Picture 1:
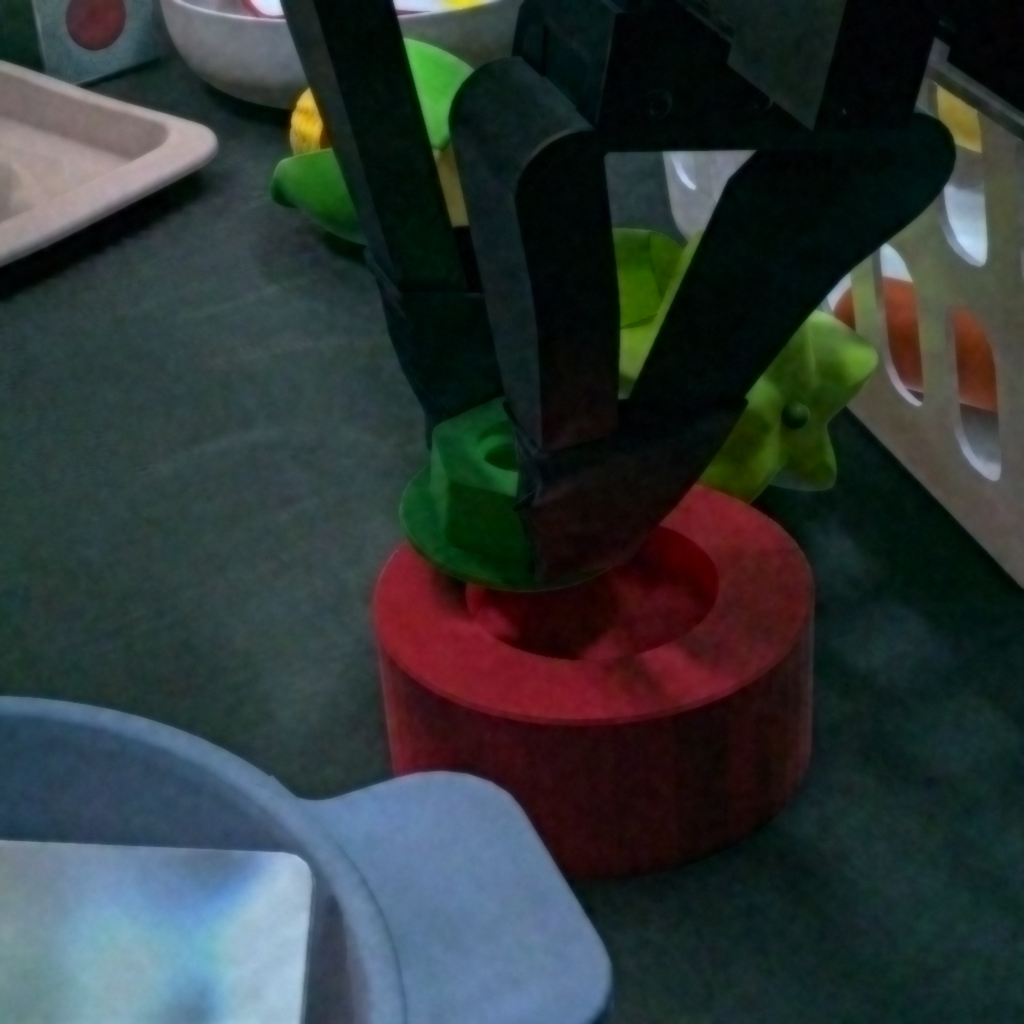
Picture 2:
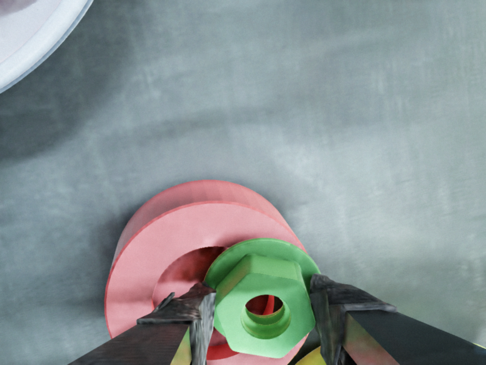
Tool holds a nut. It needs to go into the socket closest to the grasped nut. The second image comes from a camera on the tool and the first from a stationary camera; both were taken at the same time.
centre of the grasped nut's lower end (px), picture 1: (518,520)
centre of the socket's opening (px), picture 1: (591,584)
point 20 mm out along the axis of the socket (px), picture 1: (585,462)
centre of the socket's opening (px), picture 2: (213,304)
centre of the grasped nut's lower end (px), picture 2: (262,292)
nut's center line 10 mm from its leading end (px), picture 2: (265,310)
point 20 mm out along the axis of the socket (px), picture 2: (220,339)
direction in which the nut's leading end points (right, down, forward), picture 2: [-0.02, -0.30, 0.95]
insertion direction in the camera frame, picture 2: [-0.13, -0.23, 0.96]
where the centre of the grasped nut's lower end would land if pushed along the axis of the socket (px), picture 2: (260,285)
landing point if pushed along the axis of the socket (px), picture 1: (520,547)
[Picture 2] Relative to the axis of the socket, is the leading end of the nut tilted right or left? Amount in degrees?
right, 7°
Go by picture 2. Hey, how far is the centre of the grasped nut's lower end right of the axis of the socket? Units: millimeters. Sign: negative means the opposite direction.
14.5
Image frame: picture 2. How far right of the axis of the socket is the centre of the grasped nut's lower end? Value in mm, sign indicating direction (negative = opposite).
14.5
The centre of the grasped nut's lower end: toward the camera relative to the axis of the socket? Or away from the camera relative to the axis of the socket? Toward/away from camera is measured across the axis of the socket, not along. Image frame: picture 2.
toward
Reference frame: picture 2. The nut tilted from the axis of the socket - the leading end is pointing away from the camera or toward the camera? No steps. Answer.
toward
